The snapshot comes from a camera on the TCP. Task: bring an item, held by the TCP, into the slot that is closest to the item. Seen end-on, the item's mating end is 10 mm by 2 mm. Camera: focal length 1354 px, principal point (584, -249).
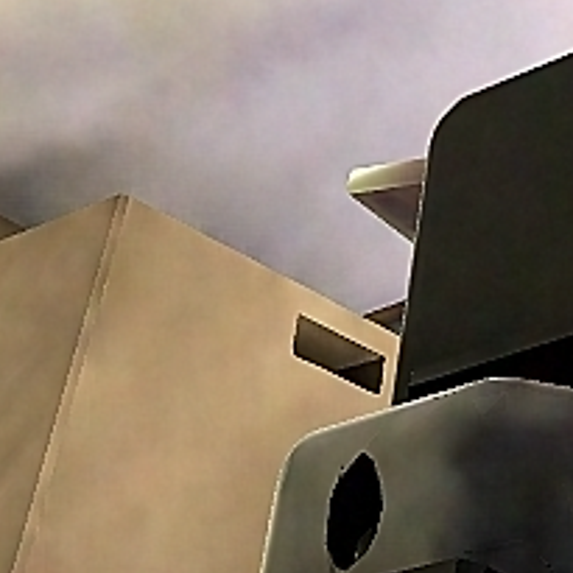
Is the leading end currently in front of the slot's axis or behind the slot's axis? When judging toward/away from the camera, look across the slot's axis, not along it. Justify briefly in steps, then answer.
Leading end at (387, 212), slot at (339, 355)
Gap along the axis ≈ 16.5 mm
Pushed straight in, it lands at (243, 260)
Its miss has a component of 75.2 px toward the viewer
Scale that way ≈ 8.24 px/mm
Offset = 75.2 / 8.24 = 9.1 mm
So: In front
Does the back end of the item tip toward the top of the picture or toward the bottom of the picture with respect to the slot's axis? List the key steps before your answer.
Leading end at (387, 212)
10 mm back along its center line: (483, 198)
If it were straight, that would be at (483, 179)
The difference has a component of 18.3 px toward the bottom of the picture
At about 13.39 px/mm, that's 18.3 / 13.39 = 1.4 mm
Its back end leans asin(1.4 / 10) = 8° that way, so its leading end points toward the top of the picture
So: Down
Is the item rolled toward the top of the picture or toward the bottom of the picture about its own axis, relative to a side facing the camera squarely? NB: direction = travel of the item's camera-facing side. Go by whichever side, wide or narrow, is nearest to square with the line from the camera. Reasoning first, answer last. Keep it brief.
Across its leading end, its midline runs from (383, 223) to (390, 200)
Square to the camera, that would run from (388, 225) to (386, 199)
So it's rolled about 33° toward the top of the picture
So: Up
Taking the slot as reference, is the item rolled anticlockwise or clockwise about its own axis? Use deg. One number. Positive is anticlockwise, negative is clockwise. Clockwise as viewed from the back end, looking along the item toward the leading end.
-5
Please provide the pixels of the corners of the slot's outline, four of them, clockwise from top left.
(298, 313), (385, 356), (380, 396), (291, 353)
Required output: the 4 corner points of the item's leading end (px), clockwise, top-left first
(352, 170), (427, 229), (421, 252), (344, 193)
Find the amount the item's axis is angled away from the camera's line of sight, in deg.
48°
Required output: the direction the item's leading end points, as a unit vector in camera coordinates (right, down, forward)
[-0.82, 0.28, 0.50]
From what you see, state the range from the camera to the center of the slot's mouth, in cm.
13.5 cm
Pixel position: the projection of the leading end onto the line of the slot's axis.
(483, 314)
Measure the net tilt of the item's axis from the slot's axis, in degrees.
8°
